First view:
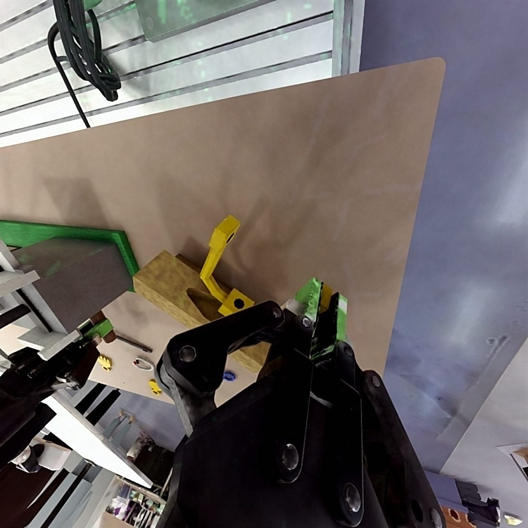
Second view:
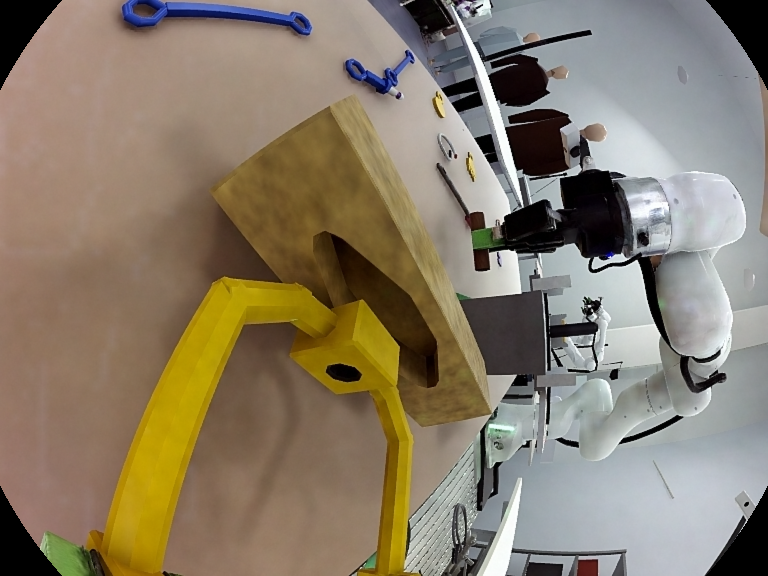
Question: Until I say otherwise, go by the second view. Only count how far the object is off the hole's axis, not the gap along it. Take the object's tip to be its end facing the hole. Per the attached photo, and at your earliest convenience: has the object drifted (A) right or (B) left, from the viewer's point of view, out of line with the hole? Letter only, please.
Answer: B
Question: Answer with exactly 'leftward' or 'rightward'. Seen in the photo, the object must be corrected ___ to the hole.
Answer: rightward
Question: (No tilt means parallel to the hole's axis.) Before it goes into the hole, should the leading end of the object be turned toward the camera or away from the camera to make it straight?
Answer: away
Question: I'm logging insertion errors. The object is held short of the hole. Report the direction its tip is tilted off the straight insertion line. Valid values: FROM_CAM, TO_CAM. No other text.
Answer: TO_CAM
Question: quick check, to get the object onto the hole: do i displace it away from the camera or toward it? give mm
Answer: away from the camera, 1 mm
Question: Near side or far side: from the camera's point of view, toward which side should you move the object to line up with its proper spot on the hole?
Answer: Far side
